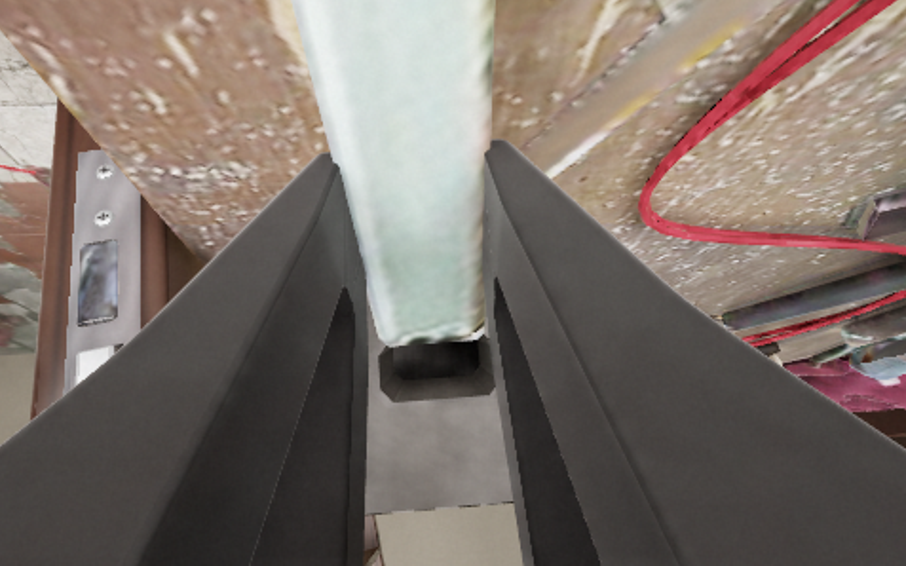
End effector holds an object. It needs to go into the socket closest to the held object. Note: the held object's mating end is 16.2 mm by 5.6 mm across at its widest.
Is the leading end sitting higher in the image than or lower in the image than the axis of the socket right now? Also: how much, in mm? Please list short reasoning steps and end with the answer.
Leading end at (431, 328), socket at (438, 368)
Gap along the axis ≈ 14.9 mm
Pushed straight in, it lands at (431, 327)
Its miss has a component of 40.6 px toward the top of the picture
Scale that way ≈ 5.56 px/mm
Offset = 40.6 / 5.56 = 7.3 mm
=> higher, 7.3 mm

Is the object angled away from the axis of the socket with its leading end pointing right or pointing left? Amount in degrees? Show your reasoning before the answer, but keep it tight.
Leading end at (431, 328)
30 mm back along its center line: (415, 176)
If it were straight, that would be at (432, 330)
The difference has a component of 17.9 px left
At about 9.75 px/mm, that's 17.9 / 9.75 = 1.8 mm
Its tail end leans asin(1.8 / 30) = 3° that way, so its leading end points right
=> right, 3°

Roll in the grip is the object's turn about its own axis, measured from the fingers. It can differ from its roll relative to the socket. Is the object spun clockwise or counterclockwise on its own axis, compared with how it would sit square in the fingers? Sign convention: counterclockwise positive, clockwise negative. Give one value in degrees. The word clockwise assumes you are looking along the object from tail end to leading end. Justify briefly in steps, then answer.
Across its leading end, its midline runs from (379, 333) to (483, 323)
Square in the fingers, that would run from (379, 332) to (483, 324)
So it's rolled about 1° counterclockwise
=> 1

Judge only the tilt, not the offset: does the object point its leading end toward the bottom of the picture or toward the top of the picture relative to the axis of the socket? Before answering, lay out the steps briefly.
Leading end at (431, 328)
30 mm back along its center line: (415, 176)
If it were straight, that would be at (432, 330)
The difference has a component of 160.4 px toward the top of the picture
At about 9.64 px/mm, that's 160.4 / 9.64 = 16.6 mm
Its tail end leans asin(16.6 / 30) = 34° that way, so its leading end points toward the bottom of the picture
=> down

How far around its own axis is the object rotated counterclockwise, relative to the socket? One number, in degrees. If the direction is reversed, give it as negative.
0

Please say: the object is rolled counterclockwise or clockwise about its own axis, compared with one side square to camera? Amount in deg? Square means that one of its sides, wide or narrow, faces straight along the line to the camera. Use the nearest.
clockwise, 1°
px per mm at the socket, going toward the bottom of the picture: 5.6
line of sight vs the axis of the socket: 5°
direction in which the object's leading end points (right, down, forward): [0.05, 0.65, 0.76]
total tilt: 34°
